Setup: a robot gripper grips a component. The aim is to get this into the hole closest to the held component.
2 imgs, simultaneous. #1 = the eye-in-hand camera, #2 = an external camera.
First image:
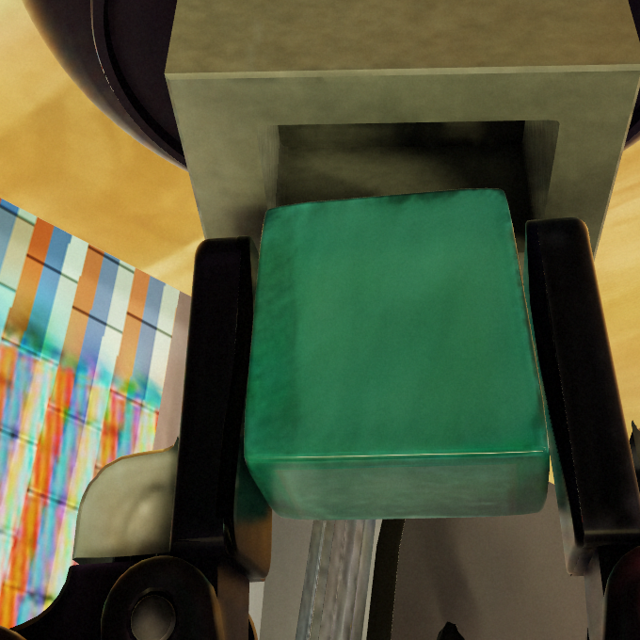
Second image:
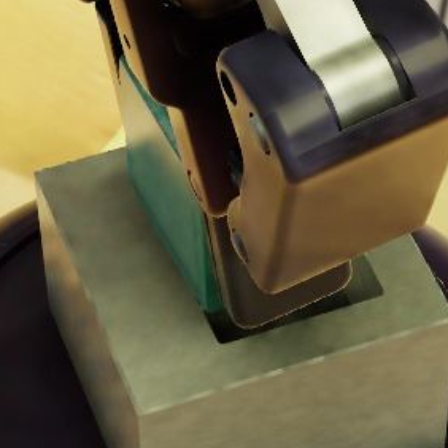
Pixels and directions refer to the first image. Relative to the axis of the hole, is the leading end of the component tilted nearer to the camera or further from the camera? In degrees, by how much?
3.5° nearer
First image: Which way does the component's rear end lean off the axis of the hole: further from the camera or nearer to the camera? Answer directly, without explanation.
Further
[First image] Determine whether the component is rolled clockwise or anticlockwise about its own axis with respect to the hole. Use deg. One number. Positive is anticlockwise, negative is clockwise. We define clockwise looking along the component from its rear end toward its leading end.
5.5
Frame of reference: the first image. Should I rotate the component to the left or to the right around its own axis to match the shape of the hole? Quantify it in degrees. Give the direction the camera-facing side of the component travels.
5.5° right
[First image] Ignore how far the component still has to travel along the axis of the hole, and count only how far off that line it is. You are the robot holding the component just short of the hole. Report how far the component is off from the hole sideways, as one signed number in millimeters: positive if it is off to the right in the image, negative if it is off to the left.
-2 mm
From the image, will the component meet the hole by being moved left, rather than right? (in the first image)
No
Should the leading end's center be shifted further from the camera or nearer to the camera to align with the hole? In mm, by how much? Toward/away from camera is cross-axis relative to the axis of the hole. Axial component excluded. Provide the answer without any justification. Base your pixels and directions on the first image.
5 mm nearer
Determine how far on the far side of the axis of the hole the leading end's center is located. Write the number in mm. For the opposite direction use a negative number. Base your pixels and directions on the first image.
5
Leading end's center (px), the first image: [393, 238]
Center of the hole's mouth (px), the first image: [405, 193]
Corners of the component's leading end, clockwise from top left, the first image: [260, 198], [512, 182], [513, 274], [292, 286]
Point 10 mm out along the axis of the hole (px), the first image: [408, 256]
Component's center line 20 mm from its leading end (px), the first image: [398, 379]
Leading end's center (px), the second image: [231, 223]
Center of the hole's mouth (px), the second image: [262, 238]
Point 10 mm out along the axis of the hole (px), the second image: [262, 201]
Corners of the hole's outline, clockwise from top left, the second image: [143, 183], [303, 137], [386, 295], [218, 345]
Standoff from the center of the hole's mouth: 4 mm
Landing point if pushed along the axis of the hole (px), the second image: [231, 238]
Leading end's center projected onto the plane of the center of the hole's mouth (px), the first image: [392, 214]
